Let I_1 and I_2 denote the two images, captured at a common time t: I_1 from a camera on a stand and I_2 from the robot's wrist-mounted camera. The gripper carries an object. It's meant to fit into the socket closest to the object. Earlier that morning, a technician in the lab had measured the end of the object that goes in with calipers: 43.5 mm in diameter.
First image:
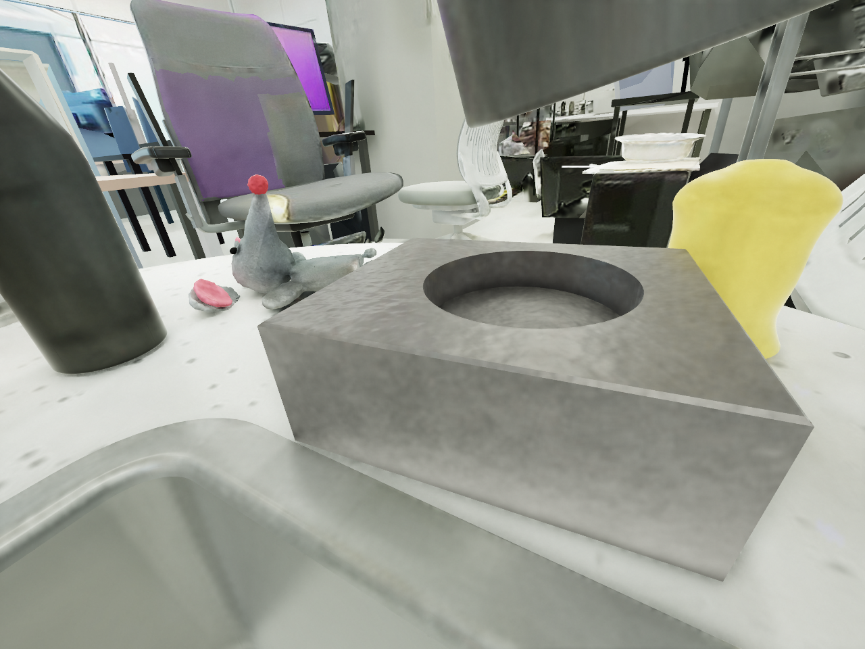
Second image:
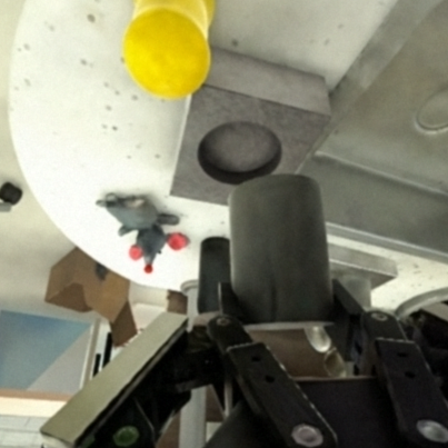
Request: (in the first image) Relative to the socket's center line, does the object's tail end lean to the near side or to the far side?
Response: near side
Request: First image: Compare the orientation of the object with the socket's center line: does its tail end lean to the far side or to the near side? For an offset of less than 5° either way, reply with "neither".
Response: near side
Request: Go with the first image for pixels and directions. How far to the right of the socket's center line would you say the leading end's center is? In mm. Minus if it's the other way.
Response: +12
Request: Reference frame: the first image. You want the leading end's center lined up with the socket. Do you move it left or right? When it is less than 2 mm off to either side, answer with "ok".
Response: left
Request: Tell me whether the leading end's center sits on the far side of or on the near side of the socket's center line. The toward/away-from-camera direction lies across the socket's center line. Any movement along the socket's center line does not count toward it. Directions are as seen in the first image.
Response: near side
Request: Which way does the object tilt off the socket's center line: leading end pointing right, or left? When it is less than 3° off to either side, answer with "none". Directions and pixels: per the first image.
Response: right
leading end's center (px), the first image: (628, 70)
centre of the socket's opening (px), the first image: (525, 279)
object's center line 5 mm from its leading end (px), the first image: (626, 24)
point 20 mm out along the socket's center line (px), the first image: (532, 182)
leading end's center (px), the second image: (274, 195)
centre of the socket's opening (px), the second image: (239, 156)
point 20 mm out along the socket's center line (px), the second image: (239, 184)
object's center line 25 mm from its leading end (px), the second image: (277, 246)
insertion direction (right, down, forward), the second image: [0.04, -0.89, 0.45]
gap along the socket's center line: 35 mm
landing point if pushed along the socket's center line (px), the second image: (270, 142)
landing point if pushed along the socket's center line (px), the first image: (589, 310)
